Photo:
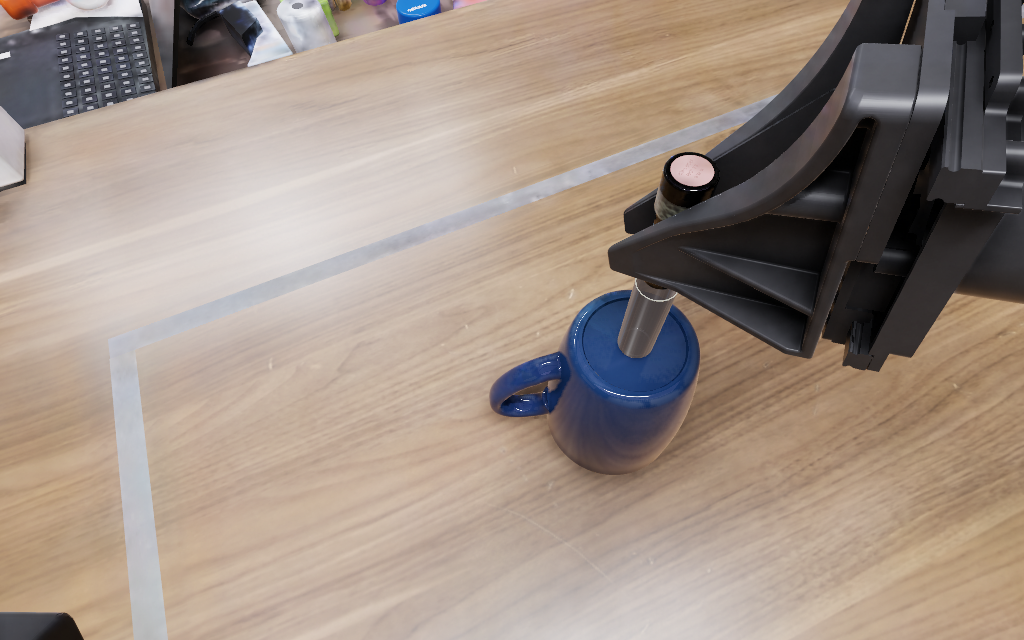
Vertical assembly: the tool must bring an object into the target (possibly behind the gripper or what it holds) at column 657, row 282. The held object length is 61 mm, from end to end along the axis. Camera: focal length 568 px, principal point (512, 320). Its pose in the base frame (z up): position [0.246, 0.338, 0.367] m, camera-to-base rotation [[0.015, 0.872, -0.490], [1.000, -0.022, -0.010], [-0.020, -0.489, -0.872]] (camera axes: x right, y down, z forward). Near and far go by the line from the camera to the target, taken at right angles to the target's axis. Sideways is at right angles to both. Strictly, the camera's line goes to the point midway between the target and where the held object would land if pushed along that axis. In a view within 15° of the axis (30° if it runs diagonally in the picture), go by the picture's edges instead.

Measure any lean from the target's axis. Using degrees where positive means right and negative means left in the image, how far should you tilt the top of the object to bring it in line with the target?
2°
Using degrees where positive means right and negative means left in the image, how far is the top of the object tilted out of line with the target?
-2°
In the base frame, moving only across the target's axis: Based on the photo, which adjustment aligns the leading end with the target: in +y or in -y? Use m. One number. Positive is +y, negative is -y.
-0.0007
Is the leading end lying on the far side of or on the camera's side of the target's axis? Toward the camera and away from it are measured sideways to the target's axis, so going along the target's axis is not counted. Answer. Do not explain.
Far side
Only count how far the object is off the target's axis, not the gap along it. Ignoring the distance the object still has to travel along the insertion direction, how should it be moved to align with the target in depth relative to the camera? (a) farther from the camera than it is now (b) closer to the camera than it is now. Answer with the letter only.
b
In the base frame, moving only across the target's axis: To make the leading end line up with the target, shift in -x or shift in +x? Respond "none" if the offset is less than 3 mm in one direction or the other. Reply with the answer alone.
none
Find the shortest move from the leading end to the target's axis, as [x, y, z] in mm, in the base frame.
[2.1, -0.7, 0.0]
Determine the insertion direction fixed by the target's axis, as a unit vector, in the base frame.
[0.00, 0.00, -1.00]
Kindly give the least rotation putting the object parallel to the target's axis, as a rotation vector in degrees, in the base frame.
[-2, 1, 0]
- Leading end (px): (660, 274)
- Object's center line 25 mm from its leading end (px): (671, 237)
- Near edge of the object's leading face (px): (654, 289)
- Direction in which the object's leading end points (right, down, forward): [0.05, 0.50, 0.86]
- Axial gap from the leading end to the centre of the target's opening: 0.0029 m
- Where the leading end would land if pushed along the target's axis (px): (658, 278)
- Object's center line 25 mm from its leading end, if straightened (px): (673, 238)
